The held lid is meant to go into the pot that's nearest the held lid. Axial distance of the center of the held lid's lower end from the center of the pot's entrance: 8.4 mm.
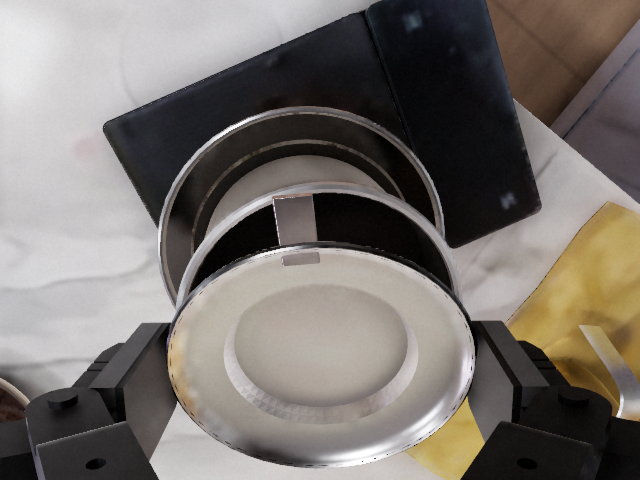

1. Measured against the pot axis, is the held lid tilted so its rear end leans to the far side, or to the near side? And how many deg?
11° to the far side

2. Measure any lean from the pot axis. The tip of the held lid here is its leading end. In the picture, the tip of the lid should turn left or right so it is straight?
left

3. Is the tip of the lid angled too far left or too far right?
Too far right

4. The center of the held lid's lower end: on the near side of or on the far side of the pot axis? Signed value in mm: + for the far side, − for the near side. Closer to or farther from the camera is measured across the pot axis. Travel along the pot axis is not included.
0.4
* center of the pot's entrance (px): [323, 323]
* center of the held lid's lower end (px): [320, 343]
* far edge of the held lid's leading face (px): [338, 403]
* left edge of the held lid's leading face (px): [233, 354]
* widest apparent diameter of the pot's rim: 273 px
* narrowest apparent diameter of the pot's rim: 236 px
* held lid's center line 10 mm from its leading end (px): [320, 373]
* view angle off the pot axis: 30°
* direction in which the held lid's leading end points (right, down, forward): [0.01, -0.56, 0.83]
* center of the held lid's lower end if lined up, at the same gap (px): [327, 340]
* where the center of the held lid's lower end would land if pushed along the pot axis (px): [316, 326]
